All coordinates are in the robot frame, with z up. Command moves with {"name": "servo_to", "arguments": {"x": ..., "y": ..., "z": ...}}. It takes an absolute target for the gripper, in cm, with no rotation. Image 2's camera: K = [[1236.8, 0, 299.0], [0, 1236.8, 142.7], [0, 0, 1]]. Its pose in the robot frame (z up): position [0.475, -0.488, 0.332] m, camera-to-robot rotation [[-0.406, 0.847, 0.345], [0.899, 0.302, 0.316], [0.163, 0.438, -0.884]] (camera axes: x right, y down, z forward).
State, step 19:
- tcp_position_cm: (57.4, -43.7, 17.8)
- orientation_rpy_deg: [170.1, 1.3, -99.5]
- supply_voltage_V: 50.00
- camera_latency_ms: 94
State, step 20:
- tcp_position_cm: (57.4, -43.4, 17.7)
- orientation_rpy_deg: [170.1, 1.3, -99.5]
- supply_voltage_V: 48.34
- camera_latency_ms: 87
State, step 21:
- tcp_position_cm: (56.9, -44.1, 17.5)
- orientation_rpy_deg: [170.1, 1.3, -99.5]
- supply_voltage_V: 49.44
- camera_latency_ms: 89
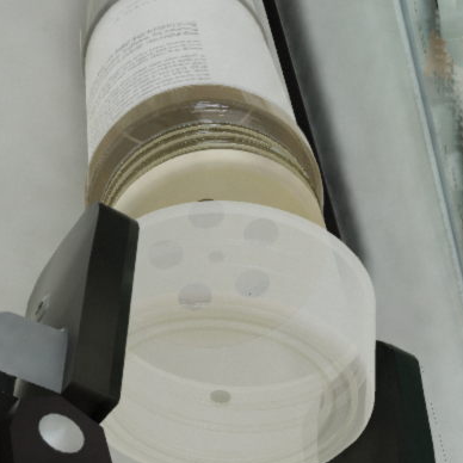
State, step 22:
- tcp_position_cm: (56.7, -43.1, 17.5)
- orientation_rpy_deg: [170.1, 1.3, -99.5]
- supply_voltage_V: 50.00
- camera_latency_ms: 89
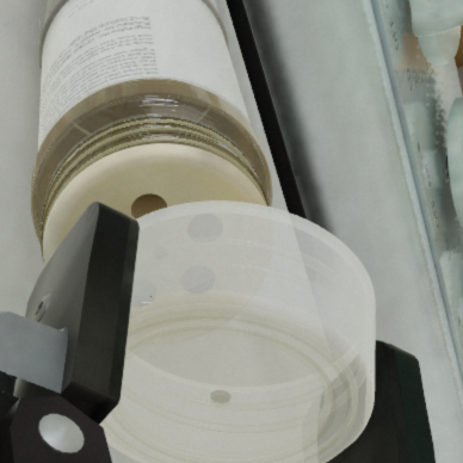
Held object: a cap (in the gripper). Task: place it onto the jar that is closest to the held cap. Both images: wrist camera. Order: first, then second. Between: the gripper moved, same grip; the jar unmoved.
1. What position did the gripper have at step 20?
(57.4, -43.4, 17.7)
